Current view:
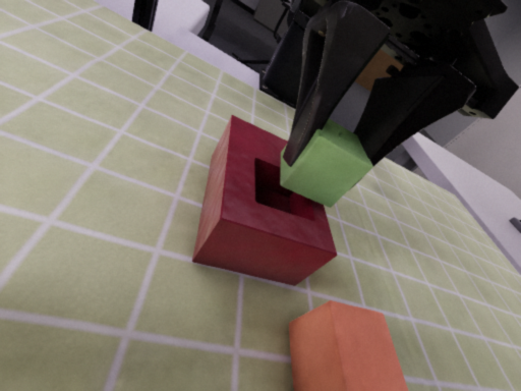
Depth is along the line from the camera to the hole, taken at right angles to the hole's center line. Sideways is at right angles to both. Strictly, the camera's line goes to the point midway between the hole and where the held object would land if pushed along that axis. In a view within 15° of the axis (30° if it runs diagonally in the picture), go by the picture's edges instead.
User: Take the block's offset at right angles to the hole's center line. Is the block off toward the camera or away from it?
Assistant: away
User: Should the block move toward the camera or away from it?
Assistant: toward
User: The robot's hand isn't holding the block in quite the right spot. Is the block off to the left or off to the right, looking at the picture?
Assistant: It's off to the right.
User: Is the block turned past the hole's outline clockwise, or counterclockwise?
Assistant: clockwise
